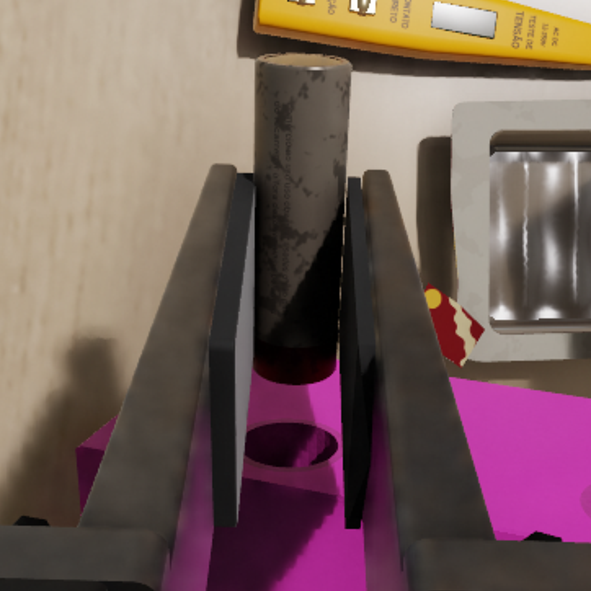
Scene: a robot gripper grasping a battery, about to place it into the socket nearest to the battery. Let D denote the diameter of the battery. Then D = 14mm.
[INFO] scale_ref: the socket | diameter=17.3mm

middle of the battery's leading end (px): [293, 375]
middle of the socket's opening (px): [288, 444]
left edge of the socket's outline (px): [239, 443]
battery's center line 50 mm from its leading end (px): [303, 60]
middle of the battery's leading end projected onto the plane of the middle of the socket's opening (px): [292, 449]

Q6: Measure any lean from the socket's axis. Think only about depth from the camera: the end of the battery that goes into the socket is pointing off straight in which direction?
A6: Away from the camera

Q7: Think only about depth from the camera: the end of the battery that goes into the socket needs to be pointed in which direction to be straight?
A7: Toward the camera

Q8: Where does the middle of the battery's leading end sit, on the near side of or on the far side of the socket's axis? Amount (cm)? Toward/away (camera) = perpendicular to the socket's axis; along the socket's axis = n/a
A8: near side, 0.20 cm

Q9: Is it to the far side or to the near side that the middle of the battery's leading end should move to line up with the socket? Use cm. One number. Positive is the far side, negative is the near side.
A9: 0.20
